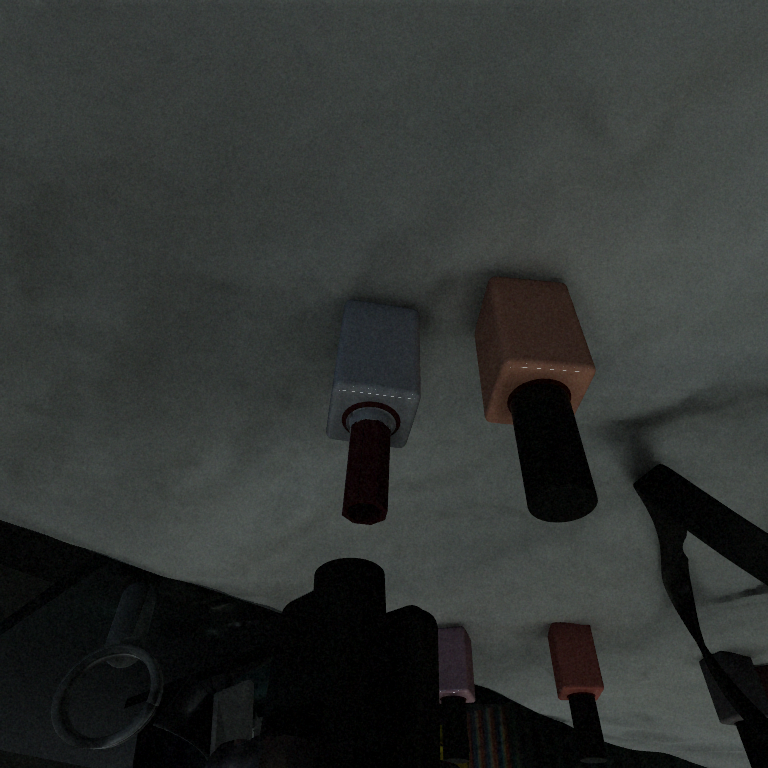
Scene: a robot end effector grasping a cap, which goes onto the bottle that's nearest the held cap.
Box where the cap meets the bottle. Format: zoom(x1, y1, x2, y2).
zoom(270, 460, 440, 630)
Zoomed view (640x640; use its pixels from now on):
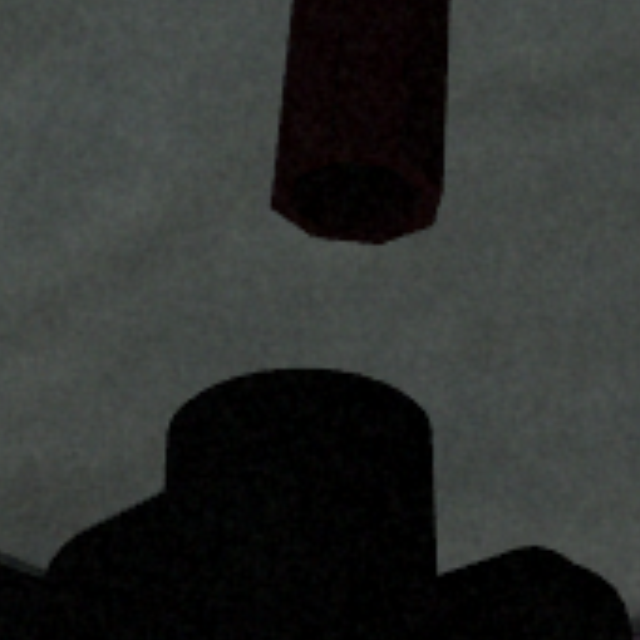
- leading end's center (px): (300, 432)
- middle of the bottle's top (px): (357, 199)
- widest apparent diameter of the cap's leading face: 264 px
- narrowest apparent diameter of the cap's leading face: 127 px
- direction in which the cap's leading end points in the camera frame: [-0.04, -0.69, 0.73]
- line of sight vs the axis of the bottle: 58.8°
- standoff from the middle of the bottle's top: 19 mm
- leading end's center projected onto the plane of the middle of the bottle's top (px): (322, 175)

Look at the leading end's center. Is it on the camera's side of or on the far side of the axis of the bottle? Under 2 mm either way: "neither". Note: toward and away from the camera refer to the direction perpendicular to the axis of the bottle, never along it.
camera's side

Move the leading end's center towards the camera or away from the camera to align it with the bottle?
away

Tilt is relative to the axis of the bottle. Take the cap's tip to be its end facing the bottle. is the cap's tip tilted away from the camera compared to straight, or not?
yes

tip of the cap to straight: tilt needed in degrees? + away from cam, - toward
-2.1°

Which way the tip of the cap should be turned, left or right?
It should be turned to the right.

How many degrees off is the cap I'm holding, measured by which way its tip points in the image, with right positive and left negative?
-4.0°
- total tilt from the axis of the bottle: 4.6°
